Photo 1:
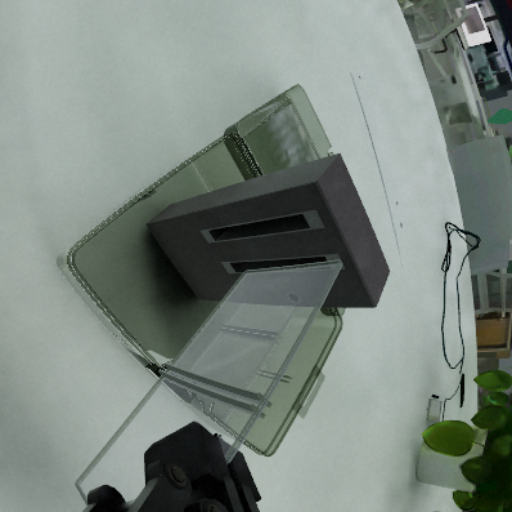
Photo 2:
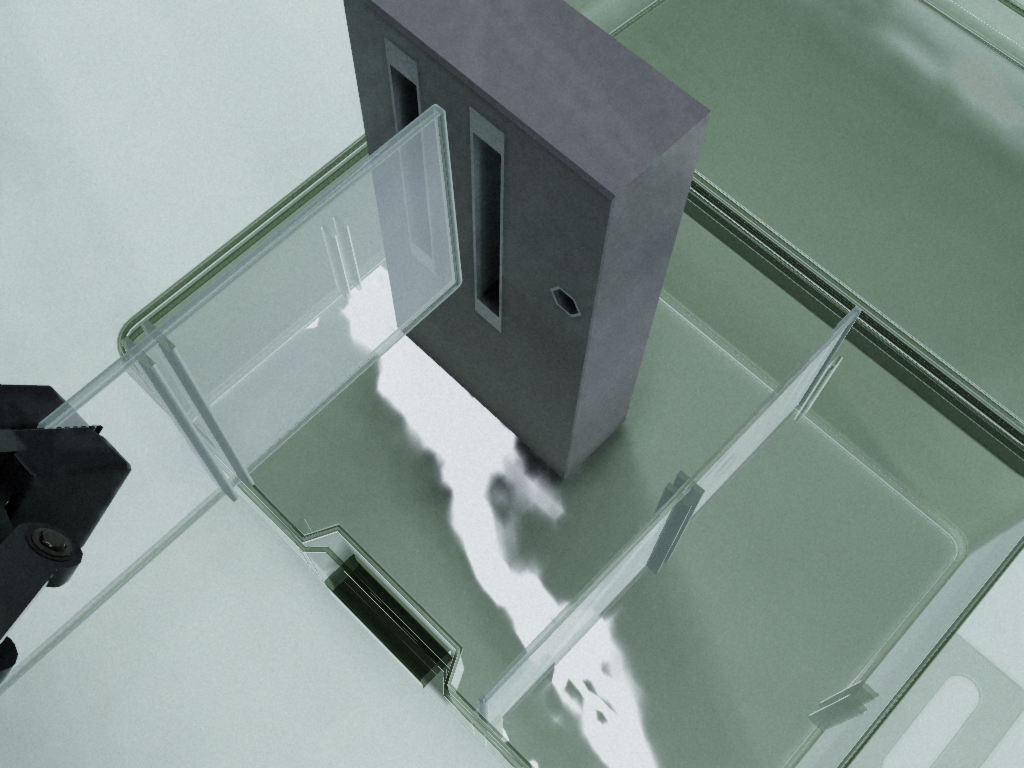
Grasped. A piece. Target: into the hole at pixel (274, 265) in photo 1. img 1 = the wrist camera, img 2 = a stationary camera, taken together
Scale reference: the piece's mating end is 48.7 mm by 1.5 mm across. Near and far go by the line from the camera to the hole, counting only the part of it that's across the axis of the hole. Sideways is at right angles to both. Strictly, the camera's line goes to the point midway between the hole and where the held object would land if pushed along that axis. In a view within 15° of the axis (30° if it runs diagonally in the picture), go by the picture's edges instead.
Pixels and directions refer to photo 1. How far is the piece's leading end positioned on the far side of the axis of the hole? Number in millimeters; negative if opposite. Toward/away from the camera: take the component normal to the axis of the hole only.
-12.0
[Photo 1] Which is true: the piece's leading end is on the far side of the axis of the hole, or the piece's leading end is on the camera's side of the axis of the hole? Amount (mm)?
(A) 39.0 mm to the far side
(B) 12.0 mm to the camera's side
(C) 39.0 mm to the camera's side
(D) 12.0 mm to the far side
B
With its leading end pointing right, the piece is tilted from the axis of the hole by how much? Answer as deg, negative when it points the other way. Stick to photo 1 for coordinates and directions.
-1.1
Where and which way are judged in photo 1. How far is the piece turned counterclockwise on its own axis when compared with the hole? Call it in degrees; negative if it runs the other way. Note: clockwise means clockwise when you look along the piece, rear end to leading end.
+2.9
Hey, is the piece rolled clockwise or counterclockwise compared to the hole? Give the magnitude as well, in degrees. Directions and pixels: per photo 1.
2.9 degrees counterclockwise
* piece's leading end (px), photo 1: [288, 267]
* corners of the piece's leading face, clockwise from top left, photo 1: [244, 270], [342, 259], [344, 262], [246, 273]
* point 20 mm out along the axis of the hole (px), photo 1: [248, 299]
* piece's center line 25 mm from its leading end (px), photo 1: [254, 316]
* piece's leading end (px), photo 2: [451, 202]
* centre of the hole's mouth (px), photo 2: [487, 235]
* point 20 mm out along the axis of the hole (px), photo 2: [404, 306]
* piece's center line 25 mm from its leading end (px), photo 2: [340, 298]
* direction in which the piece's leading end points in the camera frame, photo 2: [0.69, -0.65, 0.32]
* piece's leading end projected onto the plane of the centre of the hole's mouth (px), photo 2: [474, 184]
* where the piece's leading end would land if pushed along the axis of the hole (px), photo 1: [294, 258]
